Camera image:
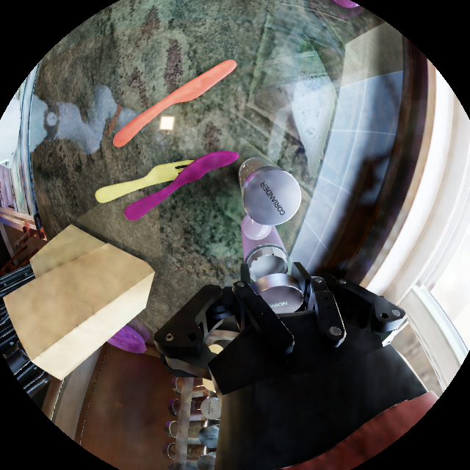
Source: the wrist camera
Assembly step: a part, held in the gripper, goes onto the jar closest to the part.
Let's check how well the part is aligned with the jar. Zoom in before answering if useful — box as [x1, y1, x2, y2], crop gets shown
[220, 230, 320, 330]
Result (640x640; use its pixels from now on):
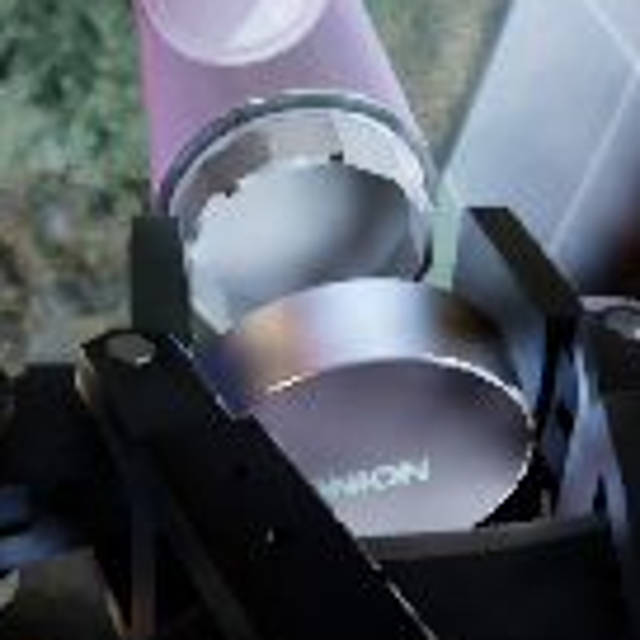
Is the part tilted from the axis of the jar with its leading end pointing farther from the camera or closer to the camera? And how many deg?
0°
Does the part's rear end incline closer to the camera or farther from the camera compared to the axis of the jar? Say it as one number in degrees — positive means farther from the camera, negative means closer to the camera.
0
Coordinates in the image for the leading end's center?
(345, 401)
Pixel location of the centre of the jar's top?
(309, 259)
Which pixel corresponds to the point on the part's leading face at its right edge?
(510, 359)
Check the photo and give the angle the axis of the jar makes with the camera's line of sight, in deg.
43°
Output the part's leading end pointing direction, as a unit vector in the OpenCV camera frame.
[0.00, -0.51, 0.86]
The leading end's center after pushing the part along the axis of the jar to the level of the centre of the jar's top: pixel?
(313, 269)
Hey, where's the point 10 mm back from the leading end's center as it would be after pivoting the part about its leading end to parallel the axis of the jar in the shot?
(359, 461)
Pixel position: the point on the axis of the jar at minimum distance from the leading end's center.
(342, 391)
